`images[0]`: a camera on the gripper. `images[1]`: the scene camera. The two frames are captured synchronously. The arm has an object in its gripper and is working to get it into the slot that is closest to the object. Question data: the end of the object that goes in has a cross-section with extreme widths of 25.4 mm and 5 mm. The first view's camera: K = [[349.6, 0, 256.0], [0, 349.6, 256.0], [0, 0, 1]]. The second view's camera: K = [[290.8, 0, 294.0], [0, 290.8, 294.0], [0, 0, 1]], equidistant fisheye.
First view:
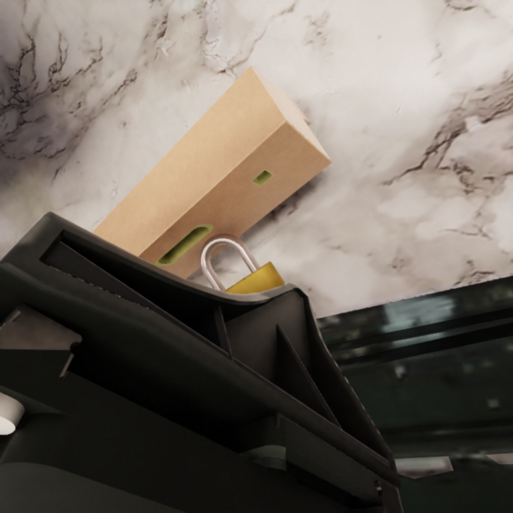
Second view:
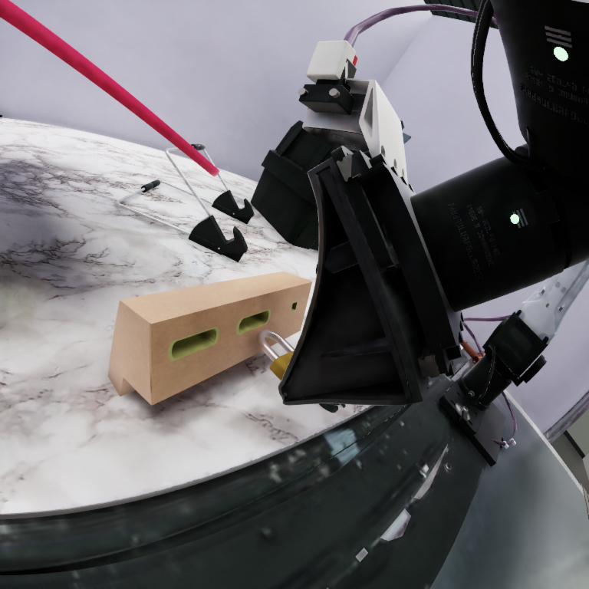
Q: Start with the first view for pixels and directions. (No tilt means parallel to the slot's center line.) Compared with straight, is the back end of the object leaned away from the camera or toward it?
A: Away from the camera
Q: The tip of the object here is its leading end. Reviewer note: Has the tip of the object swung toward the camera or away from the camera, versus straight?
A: The tip has swung 19° toward the camera.
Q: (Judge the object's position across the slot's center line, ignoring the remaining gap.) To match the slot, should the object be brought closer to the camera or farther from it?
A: Closer
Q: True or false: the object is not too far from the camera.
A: False
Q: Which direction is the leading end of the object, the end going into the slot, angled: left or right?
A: left
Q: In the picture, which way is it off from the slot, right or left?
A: right
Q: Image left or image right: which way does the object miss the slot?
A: Image right
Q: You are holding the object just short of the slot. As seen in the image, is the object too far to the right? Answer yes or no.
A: Yes
